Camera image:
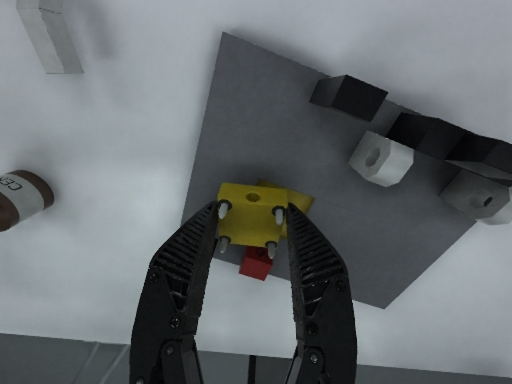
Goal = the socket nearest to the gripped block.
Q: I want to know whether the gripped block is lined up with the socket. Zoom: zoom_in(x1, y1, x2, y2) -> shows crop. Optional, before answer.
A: zoom_in(150, 60, 380, 290)
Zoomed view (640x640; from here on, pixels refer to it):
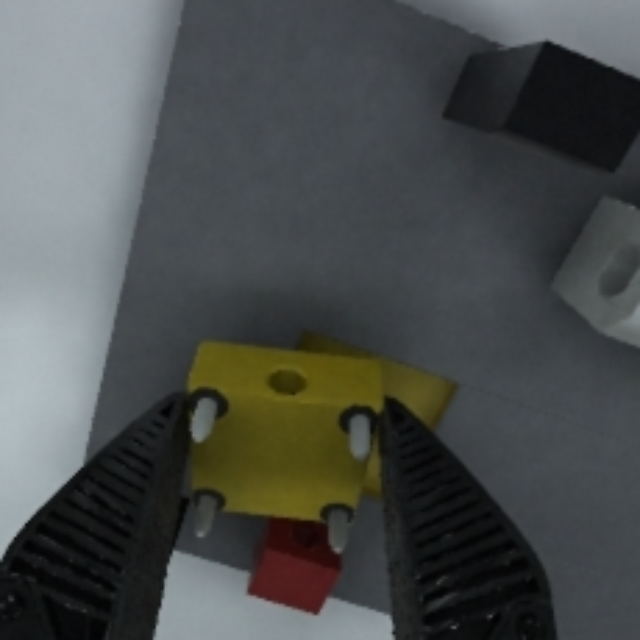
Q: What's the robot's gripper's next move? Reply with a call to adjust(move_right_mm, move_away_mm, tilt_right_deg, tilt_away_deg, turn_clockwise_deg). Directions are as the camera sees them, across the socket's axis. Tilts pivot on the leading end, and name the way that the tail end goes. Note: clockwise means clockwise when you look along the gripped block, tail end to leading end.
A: adjust(19.7, 7.3, 0, -12, 13)
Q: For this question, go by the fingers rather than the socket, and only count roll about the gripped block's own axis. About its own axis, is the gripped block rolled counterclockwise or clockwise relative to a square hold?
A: clockwise
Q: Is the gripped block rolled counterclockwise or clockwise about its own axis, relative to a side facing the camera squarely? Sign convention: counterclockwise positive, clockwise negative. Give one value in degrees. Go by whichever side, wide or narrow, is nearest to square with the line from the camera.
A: 0.3
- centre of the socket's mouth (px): [351, 424]
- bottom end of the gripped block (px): [284, 412]
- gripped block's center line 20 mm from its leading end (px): [277, 466]
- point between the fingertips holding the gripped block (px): [285, 388]
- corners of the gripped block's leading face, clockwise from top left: [202, 338], [379, 358], [351, 474], [204, 458]
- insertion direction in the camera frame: [0.06, -0.45, 0.89]
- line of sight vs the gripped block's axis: 43.6°
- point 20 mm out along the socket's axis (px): [353, 465]
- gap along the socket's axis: 7 mm
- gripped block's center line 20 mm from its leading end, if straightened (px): [277, 454]
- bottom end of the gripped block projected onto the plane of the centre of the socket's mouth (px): [285, 400]
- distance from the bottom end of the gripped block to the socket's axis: 21 mm
